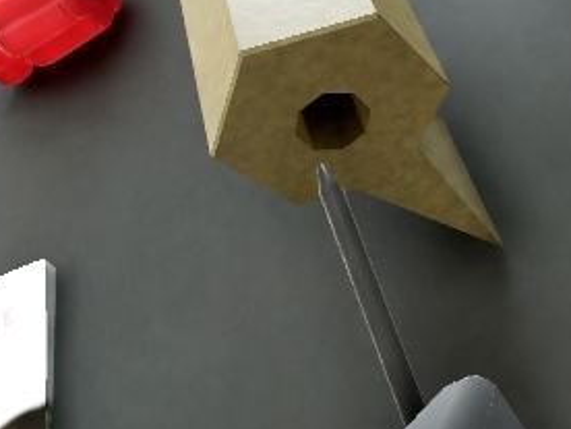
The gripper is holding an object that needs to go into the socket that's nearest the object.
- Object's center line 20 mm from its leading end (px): (396, 365)

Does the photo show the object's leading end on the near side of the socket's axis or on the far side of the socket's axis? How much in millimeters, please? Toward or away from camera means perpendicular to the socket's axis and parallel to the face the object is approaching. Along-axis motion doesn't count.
Near side, 4.6 mm
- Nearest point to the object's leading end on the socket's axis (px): (355, 188)
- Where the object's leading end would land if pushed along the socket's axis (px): (300, 98)
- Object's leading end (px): (321, 165)

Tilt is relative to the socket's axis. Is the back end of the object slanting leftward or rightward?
It slants rightward.

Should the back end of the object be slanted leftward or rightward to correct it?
It should be slanted leftward.
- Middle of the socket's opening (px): (333, 122)
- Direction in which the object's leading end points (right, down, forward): [-0.35, -0.86, 0.36]

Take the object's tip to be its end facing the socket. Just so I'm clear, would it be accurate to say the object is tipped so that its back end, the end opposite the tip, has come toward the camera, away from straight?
No

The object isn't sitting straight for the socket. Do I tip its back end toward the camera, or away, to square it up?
Toward
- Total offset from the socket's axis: 5.2 mm
